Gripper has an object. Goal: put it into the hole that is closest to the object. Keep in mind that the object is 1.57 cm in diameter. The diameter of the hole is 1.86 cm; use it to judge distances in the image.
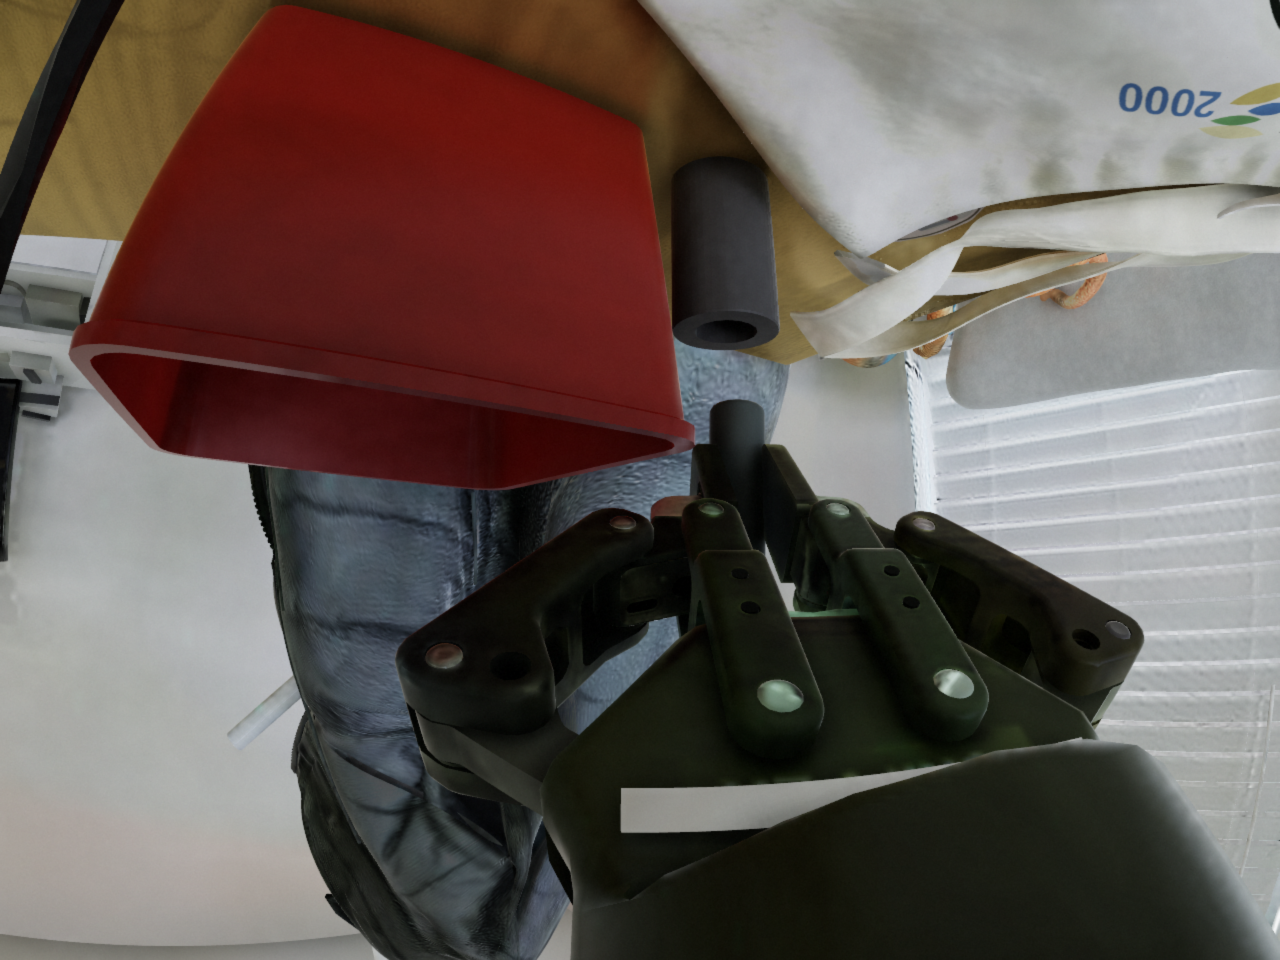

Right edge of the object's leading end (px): [764, 407]

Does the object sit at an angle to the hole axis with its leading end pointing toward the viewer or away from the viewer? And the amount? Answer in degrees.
Away, 6 degrees

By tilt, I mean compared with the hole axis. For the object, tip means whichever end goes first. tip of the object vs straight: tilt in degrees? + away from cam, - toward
+6°
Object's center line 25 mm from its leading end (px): [737, 491]
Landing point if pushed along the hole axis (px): [734, 331]
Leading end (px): [737, 407]
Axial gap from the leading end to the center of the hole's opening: 23 mm
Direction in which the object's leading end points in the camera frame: [0.04, -0.97, 0.24]
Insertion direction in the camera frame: [0.01, -0.99, 0.14]
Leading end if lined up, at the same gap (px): [728, 407]
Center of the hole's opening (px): [726, 332]
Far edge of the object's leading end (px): [737, 416]
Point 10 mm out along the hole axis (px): [726, 363]
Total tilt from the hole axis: 6 degrees
